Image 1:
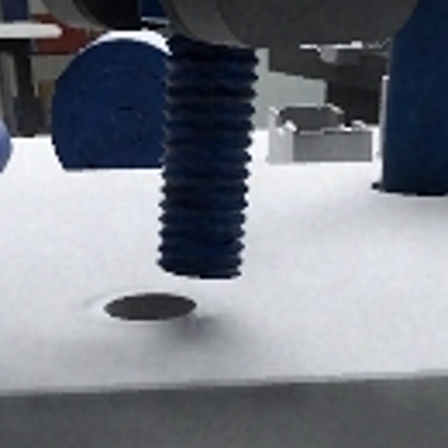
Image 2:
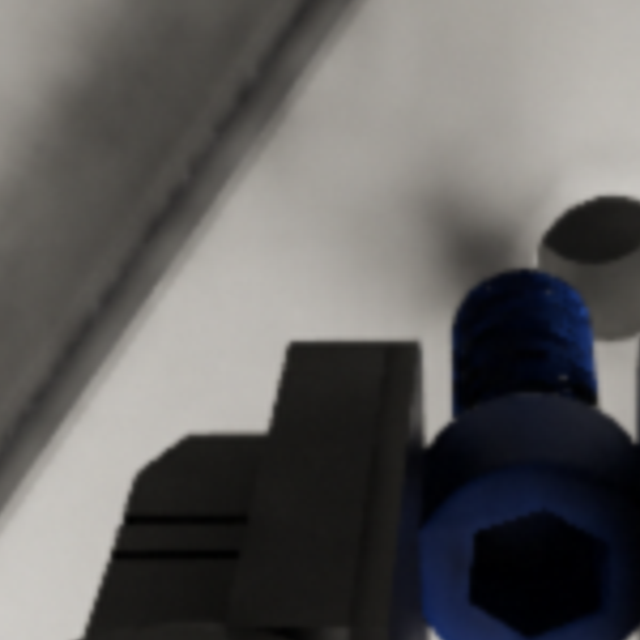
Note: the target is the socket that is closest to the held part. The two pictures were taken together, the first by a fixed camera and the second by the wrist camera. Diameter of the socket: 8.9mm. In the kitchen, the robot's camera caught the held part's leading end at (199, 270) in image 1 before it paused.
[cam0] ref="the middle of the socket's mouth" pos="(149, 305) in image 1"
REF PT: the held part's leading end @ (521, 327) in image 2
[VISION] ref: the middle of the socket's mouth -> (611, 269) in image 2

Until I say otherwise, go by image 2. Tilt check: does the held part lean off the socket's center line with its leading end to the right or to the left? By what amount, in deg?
Right, 2°

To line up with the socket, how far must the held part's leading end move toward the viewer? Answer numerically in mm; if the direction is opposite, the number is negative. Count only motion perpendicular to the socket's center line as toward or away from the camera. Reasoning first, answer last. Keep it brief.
Image 2: leading end at (521, 327), socket at (611, 269)
Image 1: leading end at (199, 270), socket at (149, 305)
Let g be the gap along the axis, d the offset away from image 2's camera, and s the offset to the right in image 2
s ≈ -5.8 mm
In image 2 it looks 2.2 mm out along the axis: 0.33 g + 0.94 d + 0.05 s = 2.2
In image 1 it looks 3.0 mm out along the axis: 0.96 g + 0.19 d + 0.2 s = 3.0
Solving: g = 4.1 mm, d = 1.2 mm
So: 1.2

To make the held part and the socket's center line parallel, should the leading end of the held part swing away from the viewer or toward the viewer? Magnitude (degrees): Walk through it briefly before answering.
If it were straight, the held part would be seen about 20° from end-on
It's seen about 26° from end-on
Its rear end leans 26 - 20 = 6° away from the viewer, so its leading end points toward the viewer
So: Away, 6°
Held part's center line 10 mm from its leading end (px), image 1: (206, 155)
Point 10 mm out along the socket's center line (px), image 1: (142, 199)
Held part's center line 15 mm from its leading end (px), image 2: (528, 450)
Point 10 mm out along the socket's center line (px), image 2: (624, 325)
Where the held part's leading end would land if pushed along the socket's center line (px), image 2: (518, 304)
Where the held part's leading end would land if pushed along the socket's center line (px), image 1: (200, 313)

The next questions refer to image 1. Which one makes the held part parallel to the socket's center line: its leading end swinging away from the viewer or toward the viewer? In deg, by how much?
Away, 3°

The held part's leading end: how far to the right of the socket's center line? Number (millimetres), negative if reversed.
5.0

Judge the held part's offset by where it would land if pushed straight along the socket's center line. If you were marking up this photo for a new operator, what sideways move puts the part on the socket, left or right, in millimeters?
Left, 5.0 mm
